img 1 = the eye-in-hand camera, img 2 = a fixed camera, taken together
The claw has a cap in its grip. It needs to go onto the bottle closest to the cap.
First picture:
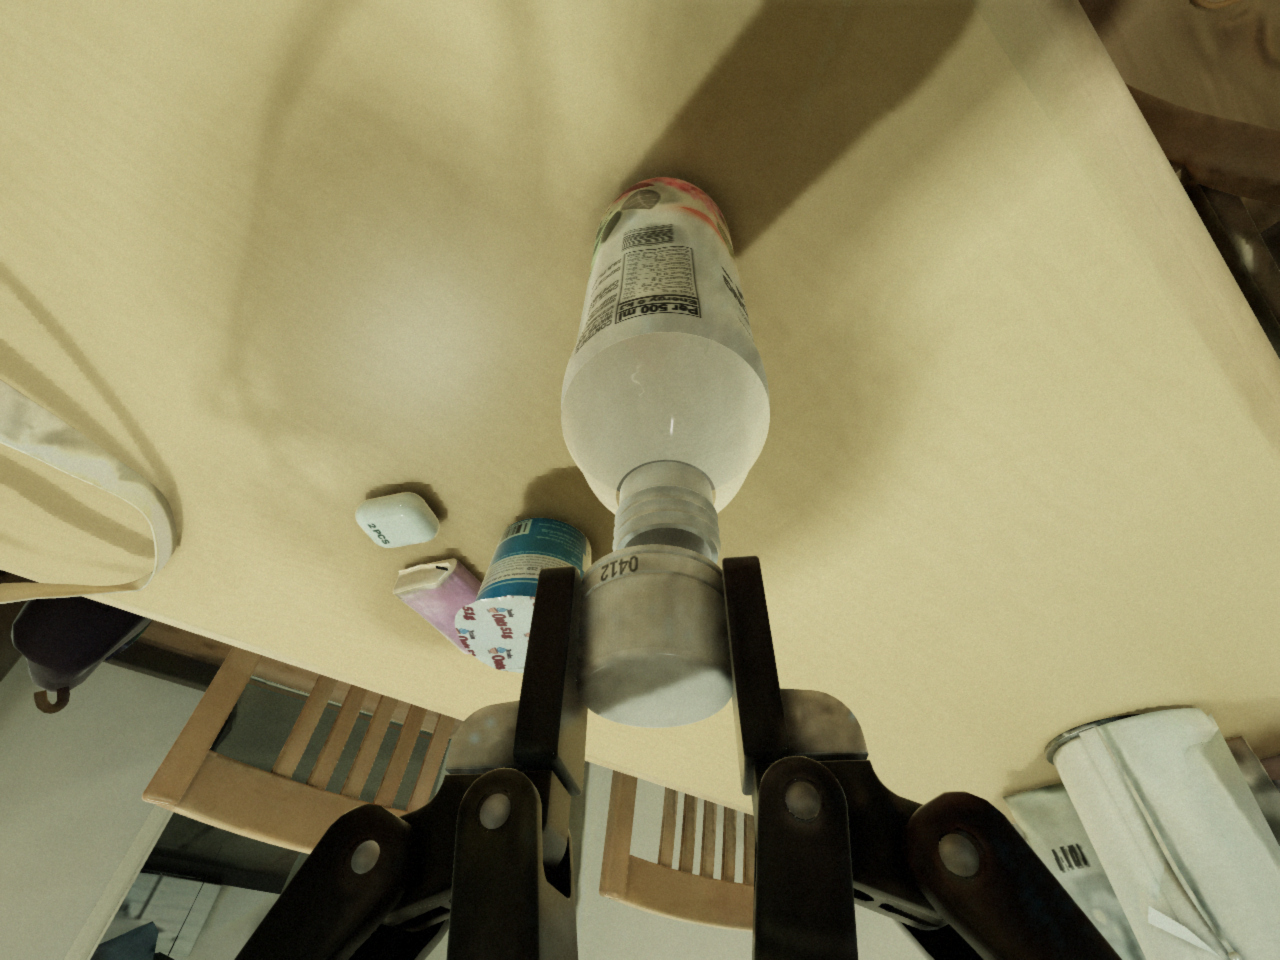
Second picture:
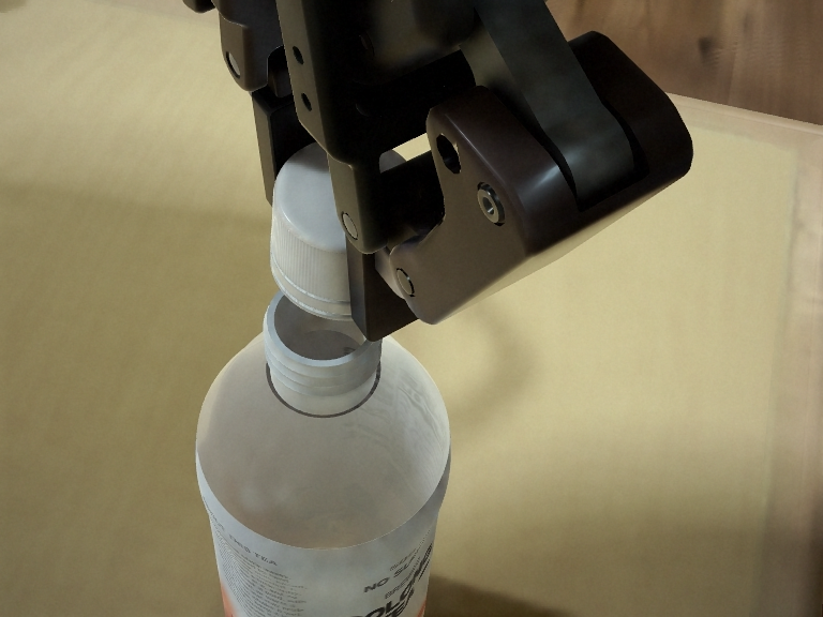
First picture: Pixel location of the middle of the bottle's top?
x=666, y=557
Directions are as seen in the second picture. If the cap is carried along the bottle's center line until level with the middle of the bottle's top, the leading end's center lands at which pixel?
x=345, y=298
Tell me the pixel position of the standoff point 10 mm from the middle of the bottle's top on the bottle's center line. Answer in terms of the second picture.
x=323, y=292
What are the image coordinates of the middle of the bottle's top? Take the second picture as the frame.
x=323, y=318
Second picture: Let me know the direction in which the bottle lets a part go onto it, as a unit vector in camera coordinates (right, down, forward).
[-0.05, 0.56, 0.83]
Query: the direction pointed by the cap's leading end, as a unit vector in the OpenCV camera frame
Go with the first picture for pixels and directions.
[0.02, -0.68, 0.73]
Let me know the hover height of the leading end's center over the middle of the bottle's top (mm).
15.2 mm
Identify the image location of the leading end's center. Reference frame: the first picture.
x=654, y=592
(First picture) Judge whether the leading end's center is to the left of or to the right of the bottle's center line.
Left
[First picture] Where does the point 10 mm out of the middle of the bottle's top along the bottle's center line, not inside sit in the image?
x=667, y=591
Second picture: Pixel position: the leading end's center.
x=346, y=258
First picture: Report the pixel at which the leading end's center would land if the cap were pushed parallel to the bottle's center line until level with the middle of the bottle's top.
x=654, y=539
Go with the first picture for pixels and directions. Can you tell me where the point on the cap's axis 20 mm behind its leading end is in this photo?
x=654, y=679
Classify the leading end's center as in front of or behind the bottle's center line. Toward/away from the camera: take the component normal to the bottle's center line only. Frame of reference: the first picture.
In front
